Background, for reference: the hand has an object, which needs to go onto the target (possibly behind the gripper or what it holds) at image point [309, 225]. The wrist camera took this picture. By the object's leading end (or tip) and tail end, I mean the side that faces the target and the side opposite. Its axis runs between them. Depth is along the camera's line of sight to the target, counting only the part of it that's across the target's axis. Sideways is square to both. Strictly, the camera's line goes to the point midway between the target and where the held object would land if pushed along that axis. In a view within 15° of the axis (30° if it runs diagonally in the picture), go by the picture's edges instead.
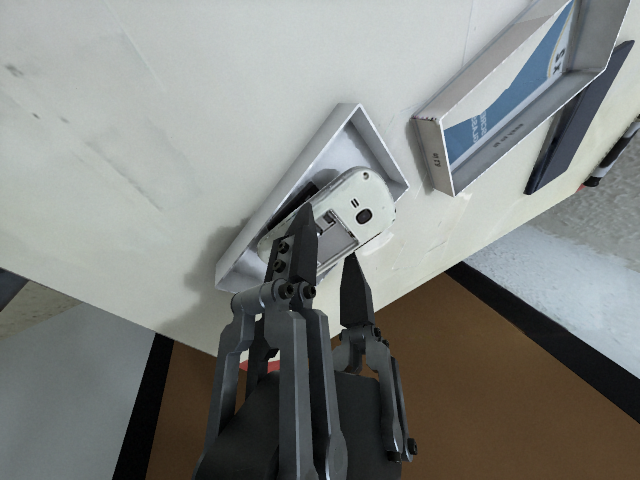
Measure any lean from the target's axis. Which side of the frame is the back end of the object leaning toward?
Left
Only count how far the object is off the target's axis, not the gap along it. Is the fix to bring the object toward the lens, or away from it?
Away from the lens, 3 mm.
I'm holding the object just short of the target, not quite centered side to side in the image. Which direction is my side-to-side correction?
Leftward.
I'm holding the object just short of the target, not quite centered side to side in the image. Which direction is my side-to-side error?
Rightward.
